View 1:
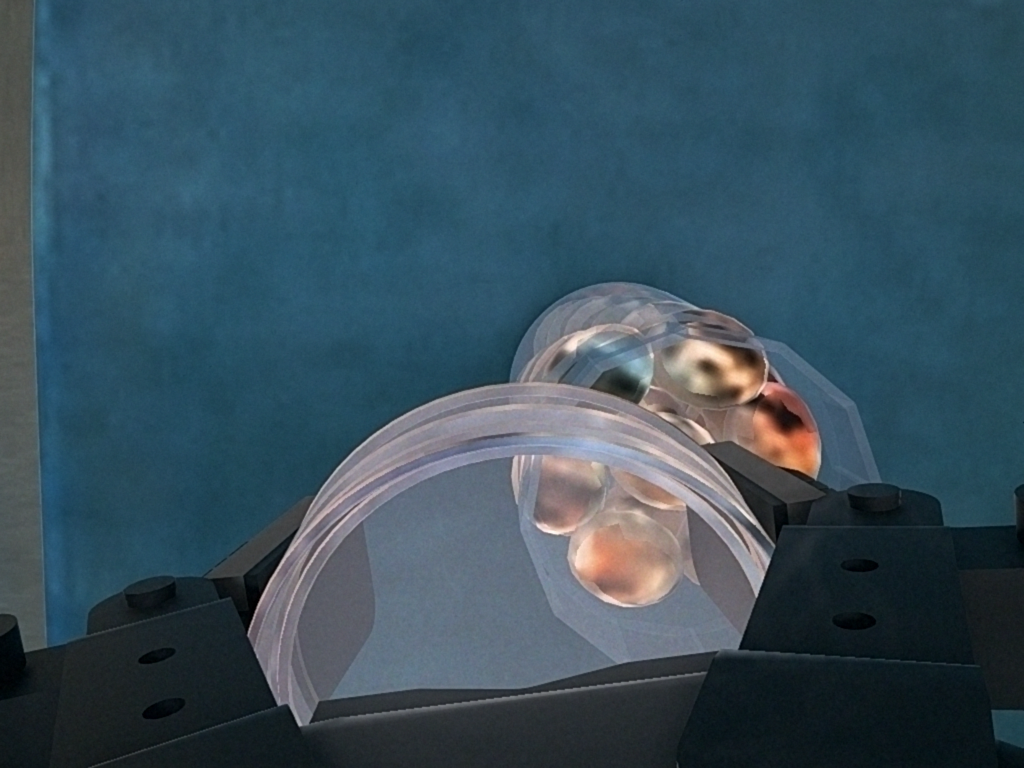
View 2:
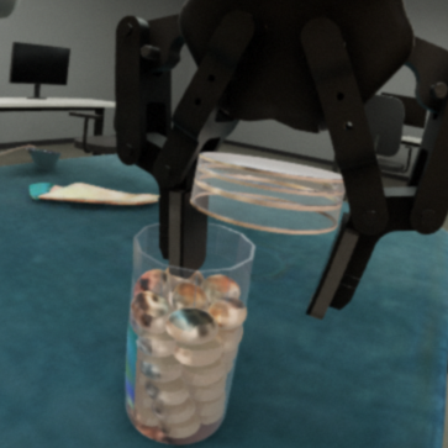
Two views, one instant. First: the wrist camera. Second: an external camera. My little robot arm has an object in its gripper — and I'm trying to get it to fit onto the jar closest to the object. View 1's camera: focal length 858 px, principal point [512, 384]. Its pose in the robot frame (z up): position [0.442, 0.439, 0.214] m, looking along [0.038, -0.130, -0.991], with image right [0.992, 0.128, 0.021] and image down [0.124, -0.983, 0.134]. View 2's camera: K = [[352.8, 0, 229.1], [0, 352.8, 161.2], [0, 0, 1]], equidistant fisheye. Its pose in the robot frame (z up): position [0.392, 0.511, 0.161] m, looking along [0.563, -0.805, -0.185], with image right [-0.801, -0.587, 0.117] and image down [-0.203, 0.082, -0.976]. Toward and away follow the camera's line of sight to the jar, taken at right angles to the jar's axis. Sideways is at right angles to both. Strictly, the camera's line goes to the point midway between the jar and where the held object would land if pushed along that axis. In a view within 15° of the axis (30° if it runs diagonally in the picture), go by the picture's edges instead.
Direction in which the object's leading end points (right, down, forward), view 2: [-0.16, 0.98, 0.09]
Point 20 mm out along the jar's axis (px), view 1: [746, 560]
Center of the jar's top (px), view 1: [702, 509]
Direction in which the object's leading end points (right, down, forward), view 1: [-0.03, -0.24, 0.97]
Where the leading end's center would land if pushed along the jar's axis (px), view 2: [257, 254]
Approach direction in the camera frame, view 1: [-0.02, -0.13, 0.99]
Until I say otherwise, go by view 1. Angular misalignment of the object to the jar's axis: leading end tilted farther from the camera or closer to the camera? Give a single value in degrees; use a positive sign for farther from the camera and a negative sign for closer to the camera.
-6
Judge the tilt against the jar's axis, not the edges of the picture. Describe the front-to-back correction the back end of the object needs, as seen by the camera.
Leaning toward the camera
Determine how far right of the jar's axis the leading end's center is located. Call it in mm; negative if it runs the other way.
-25
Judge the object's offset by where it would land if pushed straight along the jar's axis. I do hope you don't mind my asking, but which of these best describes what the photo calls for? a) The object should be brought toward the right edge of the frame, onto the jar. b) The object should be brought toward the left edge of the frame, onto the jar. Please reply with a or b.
a
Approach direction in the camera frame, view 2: [-0.12, 0.98, 0.19]
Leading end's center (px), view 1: [528, 615]
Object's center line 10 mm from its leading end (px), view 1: [533, 663]
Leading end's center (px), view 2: [264, 211]
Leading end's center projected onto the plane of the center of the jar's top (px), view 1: [522, 562]
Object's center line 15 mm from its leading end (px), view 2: [271, 171]
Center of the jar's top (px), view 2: [195, 242]
